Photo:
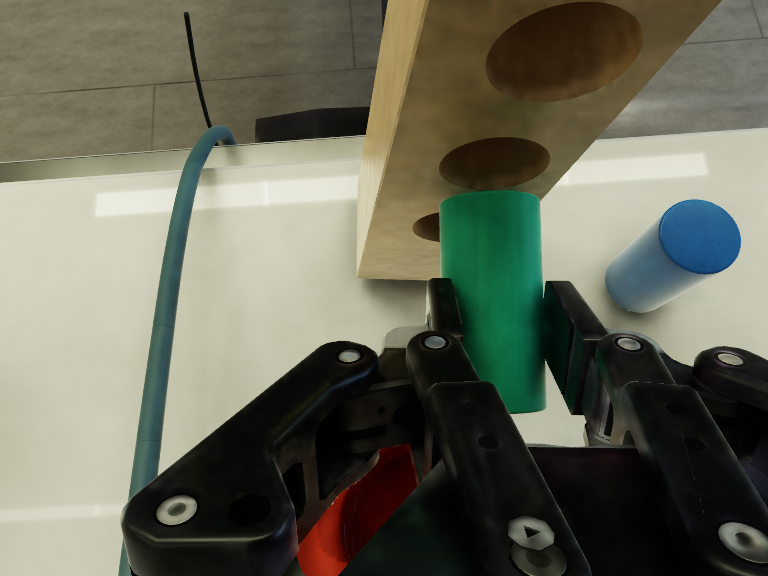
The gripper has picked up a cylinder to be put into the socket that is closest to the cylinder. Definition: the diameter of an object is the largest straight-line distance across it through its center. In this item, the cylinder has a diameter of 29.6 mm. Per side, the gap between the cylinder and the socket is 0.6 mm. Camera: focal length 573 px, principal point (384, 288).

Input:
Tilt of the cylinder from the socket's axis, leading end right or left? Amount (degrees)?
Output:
Right, 2 deg
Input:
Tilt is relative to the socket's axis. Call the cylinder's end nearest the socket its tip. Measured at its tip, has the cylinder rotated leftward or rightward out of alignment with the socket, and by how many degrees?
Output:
Rightward, 2°
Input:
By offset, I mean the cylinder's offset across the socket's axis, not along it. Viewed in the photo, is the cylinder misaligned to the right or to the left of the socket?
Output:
Left
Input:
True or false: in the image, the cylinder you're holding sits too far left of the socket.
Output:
True
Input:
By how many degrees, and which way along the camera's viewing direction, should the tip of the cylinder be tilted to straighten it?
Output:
10° away from the camera
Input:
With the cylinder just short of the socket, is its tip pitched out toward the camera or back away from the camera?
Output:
Out toward the camera
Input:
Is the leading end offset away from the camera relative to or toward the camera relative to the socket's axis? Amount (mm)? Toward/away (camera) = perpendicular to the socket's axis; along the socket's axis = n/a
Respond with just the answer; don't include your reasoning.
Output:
Away, 11.6 mm
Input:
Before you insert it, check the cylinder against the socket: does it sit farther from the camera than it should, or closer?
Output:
Farther
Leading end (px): (488, 202)
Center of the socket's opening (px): (493, 165)
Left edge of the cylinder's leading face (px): (439, 205)
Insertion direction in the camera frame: [0.00, -0.96, 0.28]
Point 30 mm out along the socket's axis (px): (500, 266)
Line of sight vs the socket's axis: 63 deg
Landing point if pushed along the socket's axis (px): (487, 184)
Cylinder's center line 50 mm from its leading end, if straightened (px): (498, 369)
